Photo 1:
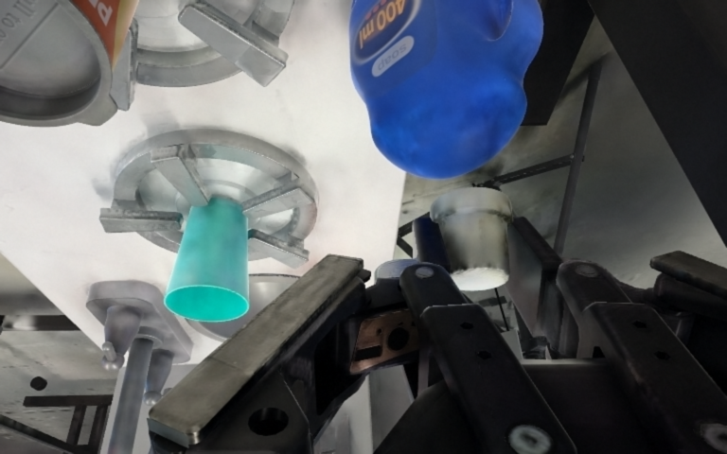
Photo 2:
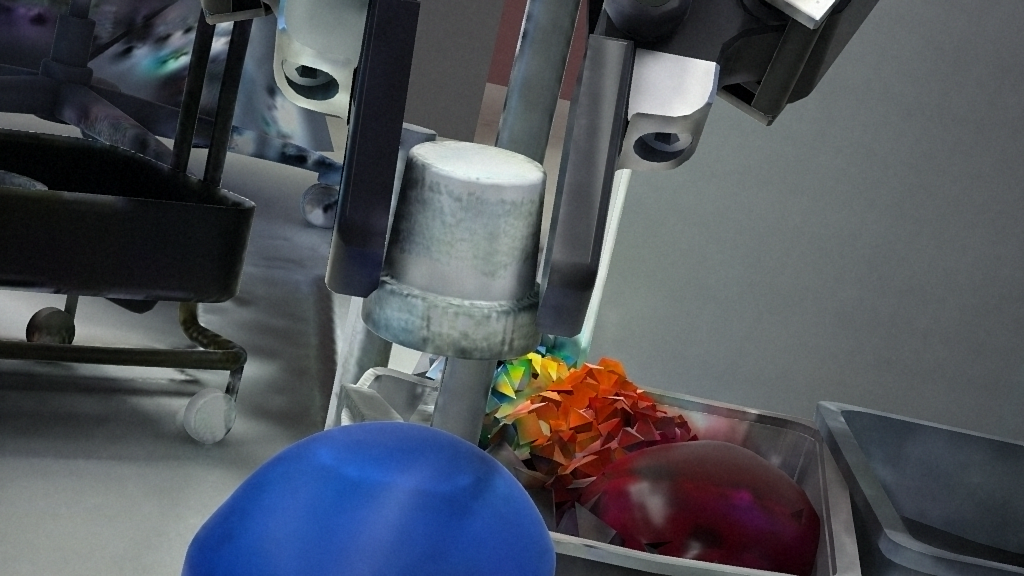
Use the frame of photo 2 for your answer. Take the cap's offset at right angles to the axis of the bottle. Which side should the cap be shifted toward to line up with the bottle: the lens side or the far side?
the far side
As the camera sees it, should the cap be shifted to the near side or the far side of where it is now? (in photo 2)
the far side
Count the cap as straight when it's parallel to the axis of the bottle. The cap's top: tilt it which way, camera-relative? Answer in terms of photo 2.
Away from the camera.
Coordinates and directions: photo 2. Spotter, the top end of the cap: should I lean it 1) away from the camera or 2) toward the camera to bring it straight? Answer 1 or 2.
1
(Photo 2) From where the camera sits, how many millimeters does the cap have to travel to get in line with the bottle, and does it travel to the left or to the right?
1.0 mm, to the left
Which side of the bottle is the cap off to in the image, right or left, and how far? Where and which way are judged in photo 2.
Right, 1.0 mm
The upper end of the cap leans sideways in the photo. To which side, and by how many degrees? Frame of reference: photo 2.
Left, 3°
